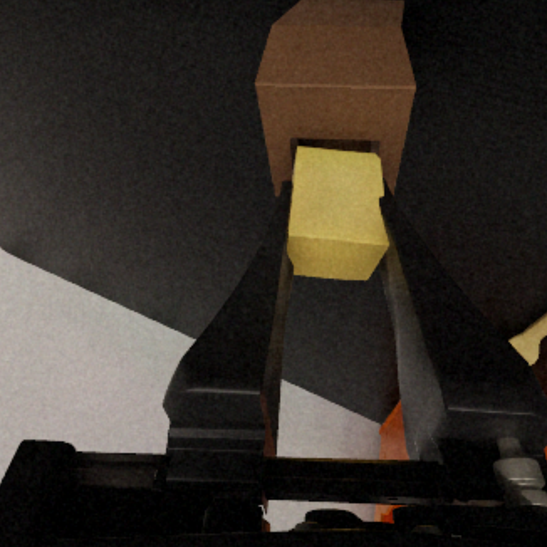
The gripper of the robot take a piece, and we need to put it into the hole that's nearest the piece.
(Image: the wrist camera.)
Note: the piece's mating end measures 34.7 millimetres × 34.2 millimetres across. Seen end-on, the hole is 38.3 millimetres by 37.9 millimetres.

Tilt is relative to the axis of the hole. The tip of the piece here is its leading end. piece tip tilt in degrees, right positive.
-2
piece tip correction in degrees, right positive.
2
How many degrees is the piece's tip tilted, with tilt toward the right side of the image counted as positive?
-2°
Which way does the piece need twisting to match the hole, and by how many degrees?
Counterclockwise, 8°
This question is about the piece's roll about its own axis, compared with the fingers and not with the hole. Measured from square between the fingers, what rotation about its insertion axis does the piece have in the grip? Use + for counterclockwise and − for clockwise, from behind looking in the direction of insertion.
-7°
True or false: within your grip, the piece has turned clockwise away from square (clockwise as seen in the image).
True
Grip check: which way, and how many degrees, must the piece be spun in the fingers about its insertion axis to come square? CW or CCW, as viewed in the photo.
CCW 7°
